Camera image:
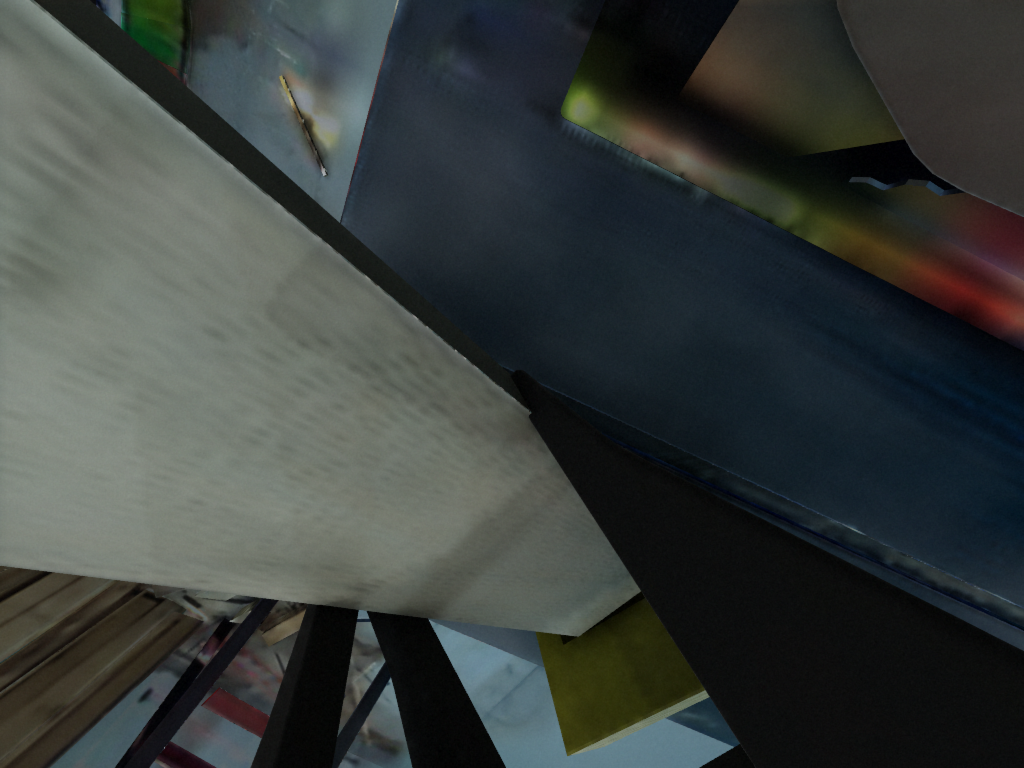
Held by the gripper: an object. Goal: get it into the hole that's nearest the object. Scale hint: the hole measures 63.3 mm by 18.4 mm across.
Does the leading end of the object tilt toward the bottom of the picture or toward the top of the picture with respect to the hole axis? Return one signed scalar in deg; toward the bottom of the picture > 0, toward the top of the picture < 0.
-1

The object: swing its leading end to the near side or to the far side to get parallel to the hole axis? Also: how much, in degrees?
Near side, 1°

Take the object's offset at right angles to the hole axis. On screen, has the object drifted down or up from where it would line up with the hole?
Up

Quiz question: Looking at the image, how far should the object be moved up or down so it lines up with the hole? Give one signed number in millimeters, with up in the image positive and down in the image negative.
-7 mm

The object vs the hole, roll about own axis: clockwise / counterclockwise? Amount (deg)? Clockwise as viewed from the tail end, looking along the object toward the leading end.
Counterclockwise, 5°

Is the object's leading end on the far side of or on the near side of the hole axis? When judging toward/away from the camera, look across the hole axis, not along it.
Near side

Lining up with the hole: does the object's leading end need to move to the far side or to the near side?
Far side

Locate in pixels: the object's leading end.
x=624, y=574

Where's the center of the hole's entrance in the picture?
x=611, y=587

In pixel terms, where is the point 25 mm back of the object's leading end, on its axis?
x=597, y=562

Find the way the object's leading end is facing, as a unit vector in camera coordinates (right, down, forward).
[0.62, 0.53, 0.58]

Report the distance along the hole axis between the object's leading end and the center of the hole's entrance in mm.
5 mm

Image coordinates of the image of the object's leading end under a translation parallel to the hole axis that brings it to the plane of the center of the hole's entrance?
x=629, y=576
